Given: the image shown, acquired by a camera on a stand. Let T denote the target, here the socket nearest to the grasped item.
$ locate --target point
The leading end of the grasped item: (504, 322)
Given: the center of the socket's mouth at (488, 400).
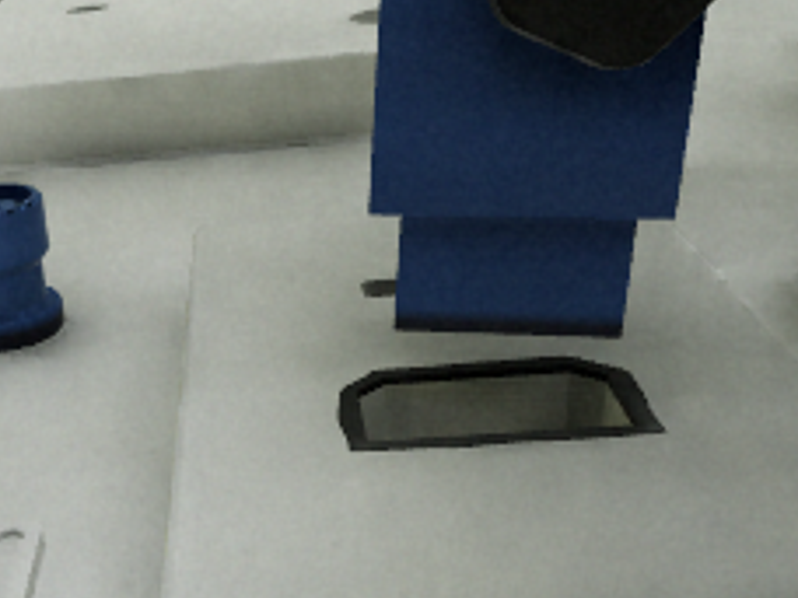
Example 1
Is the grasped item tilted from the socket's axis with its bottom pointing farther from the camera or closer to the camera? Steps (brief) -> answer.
If it were straight, the grasped item would be seen about 69° from end-on
It's seen about 78° from end-on
Its top leans 78 - 69 = 9° farther from the camera, so its bottom points closer to the camera
=> Closer

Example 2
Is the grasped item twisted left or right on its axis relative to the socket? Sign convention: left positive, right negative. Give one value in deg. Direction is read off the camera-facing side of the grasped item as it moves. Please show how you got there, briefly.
Across its bottom, its midline runs from (396, 319) to (616, 326)
Matched to the socket, that would run from (396, 323) to (613, 322)
So it's rolled about 10° left
=> 10

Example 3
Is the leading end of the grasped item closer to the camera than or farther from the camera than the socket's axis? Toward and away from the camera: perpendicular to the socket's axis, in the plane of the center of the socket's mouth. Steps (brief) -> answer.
Bottom at (504, 322), socket at (488, 400)
Gap along the axis ≈ 5.0 mm
Pushed straight in, it lands at (501, 382)
Its miss has a component of 18.5 px farther from the camera
Scale that way ≈ 5.25 px/mm
Offset = 18.5 / 5.25 = 3.5 mm
=> Farther

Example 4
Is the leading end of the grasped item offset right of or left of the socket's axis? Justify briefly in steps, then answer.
Bottom at (504, 322), socket at (488, 400)
Gap along the axis ≈ 5.0 mm
Pushed straight in, it lands at (501, 382)
Its miss has a component of 12.2 px right
Scale that way ≈ 13.1 px/mm
Offset = 12.2 / 13.1 = 0.9 mm
=> Right

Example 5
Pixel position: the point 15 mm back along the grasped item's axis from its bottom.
(524, 118)

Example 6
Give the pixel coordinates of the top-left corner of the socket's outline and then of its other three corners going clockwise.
(354, 378), (600, 361), (639, 424), (366, 442)

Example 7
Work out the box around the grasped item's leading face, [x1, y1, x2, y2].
[393, 310, 620, 337]

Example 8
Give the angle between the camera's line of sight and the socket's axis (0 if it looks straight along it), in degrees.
65°

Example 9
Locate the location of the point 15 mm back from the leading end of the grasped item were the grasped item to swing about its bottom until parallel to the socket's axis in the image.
(515, 123)
